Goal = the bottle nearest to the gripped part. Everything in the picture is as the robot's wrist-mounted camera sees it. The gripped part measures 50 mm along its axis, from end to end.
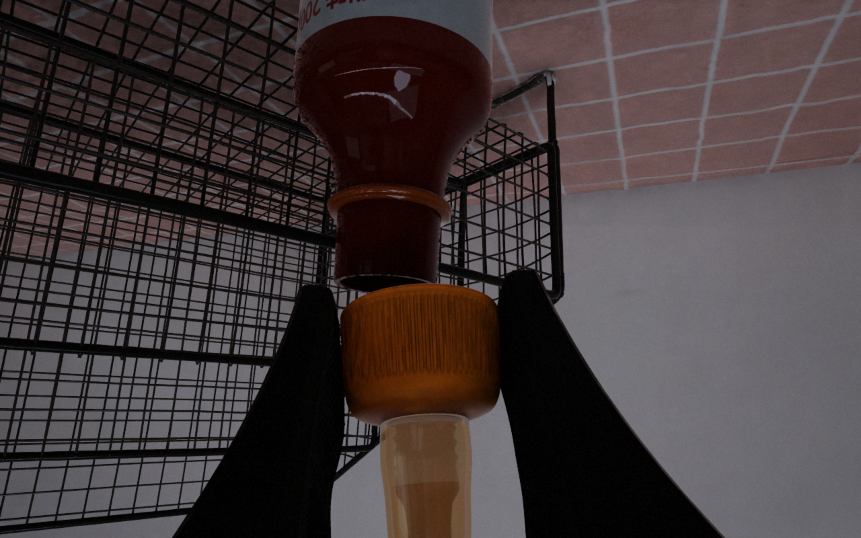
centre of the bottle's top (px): (385, 285)
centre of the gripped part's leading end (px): (419, 314)
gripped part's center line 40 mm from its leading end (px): (431, 527)
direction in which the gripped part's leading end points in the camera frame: [-0.06, -0.90, 0.44]
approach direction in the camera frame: [0.03, -0.97, 0.23]
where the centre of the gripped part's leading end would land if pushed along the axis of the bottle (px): (420, 273)
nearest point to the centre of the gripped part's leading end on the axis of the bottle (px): (383, 322)

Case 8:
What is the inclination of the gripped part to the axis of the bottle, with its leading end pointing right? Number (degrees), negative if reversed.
-5

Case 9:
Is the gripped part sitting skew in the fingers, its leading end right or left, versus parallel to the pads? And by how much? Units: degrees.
0 degrees

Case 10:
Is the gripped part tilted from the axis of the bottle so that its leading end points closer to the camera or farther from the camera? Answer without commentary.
farther

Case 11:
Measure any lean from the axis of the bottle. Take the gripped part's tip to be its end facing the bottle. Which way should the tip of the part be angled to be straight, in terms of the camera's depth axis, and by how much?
Toward the camera, 13°

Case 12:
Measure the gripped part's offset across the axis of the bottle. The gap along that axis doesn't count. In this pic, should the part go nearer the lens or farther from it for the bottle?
Farther

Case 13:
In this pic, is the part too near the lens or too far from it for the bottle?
Too near

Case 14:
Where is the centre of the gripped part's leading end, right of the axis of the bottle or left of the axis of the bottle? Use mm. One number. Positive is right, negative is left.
+8

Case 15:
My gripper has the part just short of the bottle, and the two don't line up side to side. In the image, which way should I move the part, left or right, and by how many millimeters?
Left, 8 mm
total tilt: 14 degrees
